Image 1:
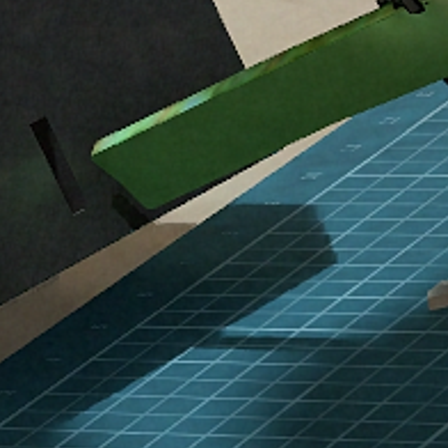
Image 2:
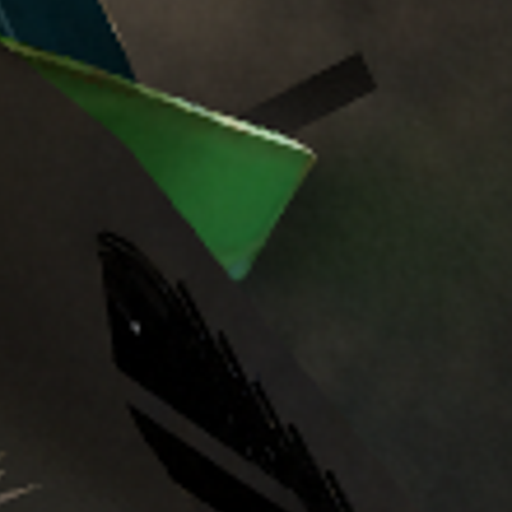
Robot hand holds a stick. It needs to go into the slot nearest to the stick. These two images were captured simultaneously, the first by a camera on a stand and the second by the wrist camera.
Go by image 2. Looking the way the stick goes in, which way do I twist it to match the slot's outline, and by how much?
Clockwise, 33°
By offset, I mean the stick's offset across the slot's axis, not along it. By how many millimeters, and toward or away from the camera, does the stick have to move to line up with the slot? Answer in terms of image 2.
1 mm away from the camera.
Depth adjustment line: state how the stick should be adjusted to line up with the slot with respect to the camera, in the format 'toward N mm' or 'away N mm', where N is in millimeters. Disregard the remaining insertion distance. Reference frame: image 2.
away 1 mm
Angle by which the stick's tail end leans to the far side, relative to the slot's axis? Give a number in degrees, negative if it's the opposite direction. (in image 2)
0
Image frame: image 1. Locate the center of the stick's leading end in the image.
[119, 177]
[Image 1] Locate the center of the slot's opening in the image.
[59, 165]
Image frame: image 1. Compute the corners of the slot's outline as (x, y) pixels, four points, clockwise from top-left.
[29, 124], [45, 115], [89, 207], [73, 215]
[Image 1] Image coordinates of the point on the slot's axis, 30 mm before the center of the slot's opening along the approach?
[260, 76]
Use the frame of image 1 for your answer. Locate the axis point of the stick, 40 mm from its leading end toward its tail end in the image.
[387, 52]
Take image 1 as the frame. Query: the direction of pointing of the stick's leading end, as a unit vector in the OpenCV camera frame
[-0.65, 0.32, 0.68]
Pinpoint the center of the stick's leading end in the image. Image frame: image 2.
[270, 211]
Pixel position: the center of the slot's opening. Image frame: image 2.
[298, 106]
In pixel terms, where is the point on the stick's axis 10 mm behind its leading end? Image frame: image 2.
[203, 195]
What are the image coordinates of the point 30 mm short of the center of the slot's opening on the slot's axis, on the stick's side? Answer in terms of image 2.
[73, 31]
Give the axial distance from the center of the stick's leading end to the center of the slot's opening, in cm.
0.2 cm
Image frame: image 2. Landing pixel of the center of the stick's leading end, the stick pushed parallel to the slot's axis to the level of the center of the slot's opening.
[280, 213]
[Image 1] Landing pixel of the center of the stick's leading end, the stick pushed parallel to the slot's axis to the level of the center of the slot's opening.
[109, 182]
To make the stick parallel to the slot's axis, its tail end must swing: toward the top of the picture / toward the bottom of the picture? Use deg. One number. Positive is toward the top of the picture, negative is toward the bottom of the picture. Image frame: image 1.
-1
